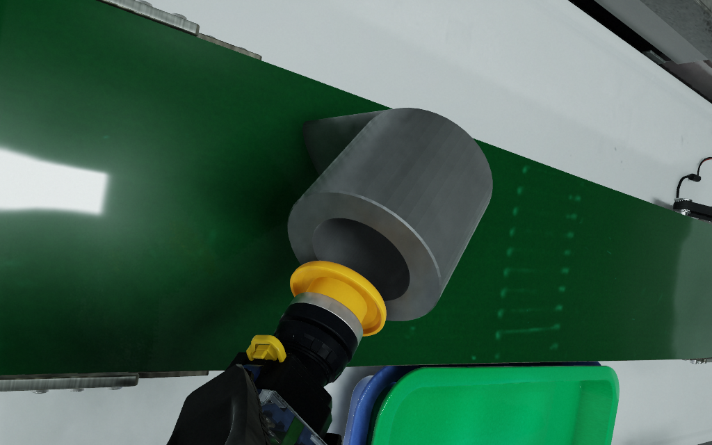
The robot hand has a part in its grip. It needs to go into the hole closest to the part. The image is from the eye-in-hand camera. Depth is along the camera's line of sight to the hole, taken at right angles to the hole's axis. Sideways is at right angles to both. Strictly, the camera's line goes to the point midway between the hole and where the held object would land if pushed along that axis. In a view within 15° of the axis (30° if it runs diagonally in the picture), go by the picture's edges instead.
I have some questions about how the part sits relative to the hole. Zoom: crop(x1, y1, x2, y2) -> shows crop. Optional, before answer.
crop(150, 85, 510, 445)
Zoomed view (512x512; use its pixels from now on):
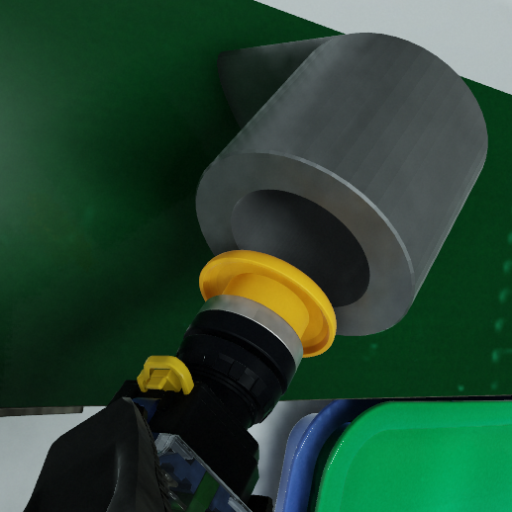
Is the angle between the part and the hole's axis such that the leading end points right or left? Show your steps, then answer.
Leading end at (273, 293)
50 mm back along its center line: (179, 465)
If it were straight, that would be at (162, 453)
The difference has a component of 20.5 px right
At about 4.6 px/mm, that's 20.5 / 4.6 = 4.5 mm
Its rear end leans asin(4.5 / 50) = 5° that way, so its leading end points left
Final answer: left
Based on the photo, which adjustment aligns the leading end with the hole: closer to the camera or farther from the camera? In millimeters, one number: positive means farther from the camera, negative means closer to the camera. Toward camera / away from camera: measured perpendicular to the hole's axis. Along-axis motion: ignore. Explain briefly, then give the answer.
Leading end at (273, 293), hole at (298, 251)
Gap along the axis ≈ 4.6 mm
Pushed straight in, it lands at (281, 281)
Its miss has a component of 34.2 px farther from the camera
Scale that way ≈ 2.24 px/mm
Offset = 34.2 / 2.24 = 15.3 mm
Final answer: -15.3
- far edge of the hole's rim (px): (273, 286)
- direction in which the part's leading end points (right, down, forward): [0.39, -0.67, 0.63]
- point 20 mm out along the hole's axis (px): (257, 308)
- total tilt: 5 degrees
